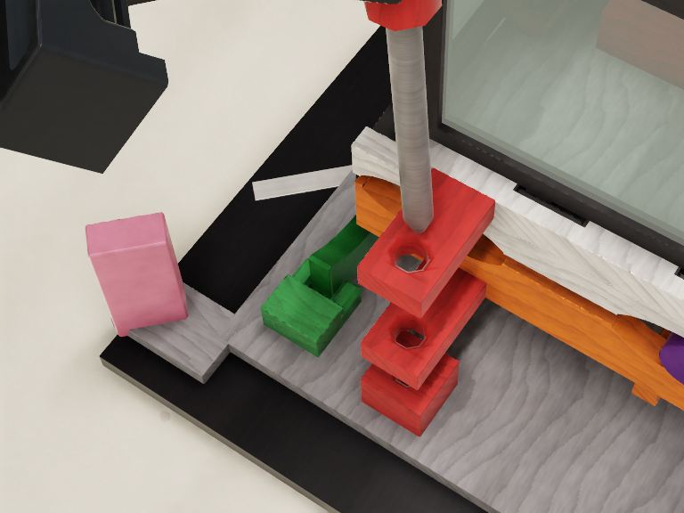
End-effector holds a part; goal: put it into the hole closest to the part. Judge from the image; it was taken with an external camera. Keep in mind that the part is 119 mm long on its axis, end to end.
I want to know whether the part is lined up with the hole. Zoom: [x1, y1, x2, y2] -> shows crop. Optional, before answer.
[330, 140, 490, 300]
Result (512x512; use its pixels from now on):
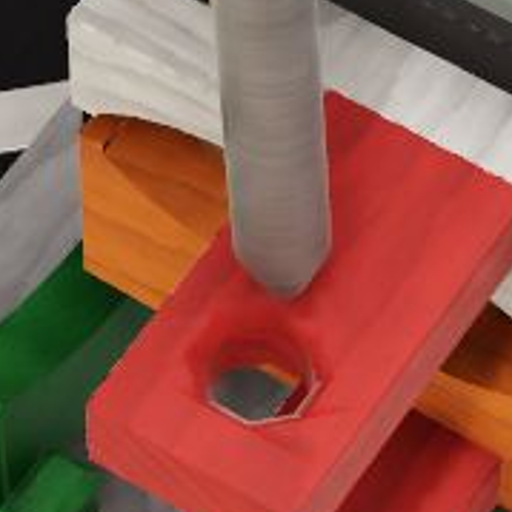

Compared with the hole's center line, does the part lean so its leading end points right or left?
Right

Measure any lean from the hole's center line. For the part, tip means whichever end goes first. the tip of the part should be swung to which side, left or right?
left

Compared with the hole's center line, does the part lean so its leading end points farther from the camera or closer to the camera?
Closer

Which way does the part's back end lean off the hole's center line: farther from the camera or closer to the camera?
Farther

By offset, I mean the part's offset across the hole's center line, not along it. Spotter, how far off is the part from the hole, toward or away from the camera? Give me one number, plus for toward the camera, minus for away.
-6.5 mm

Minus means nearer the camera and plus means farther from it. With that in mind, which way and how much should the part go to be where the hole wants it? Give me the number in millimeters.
-6.5 mm

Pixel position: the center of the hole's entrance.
(260, 364)

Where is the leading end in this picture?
(285, 283)

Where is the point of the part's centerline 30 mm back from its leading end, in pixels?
(268, 56)

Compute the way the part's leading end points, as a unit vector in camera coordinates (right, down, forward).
[0.09, 0.57, 0.82]

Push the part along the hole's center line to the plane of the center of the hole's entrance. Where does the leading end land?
(285, 297)

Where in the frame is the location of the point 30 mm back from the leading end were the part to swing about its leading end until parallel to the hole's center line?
(289, 79)

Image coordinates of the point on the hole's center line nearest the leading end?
(260, 351)

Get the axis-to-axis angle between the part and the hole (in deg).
5.1°
